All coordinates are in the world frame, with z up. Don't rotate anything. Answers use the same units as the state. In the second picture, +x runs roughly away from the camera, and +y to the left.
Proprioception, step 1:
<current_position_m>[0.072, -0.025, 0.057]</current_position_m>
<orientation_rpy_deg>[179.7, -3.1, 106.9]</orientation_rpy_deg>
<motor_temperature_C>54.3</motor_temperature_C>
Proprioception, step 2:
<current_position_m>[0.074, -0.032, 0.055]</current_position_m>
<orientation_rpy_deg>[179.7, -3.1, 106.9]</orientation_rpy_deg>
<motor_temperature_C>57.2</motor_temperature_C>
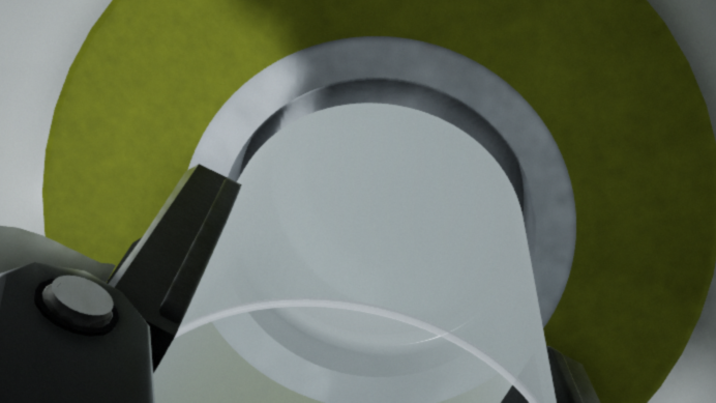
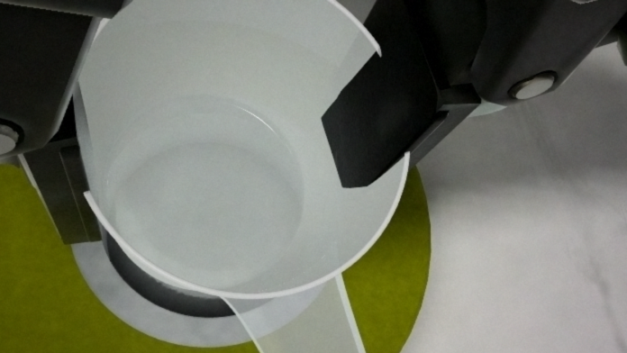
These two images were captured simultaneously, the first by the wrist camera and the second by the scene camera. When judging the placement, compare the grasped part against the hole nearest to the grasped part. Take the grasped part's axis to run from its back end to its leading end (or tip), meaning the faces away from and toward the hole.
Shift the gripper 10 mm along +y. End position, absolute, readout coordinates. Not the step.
[0.074, -0.022, 0.055]

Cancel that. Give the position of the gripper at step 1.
[0.072, -0.025, 0.057]

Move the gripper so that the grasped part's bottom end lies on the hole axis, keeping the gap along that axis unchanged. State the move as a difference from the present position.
[-0.002, -0.002, 0.000]
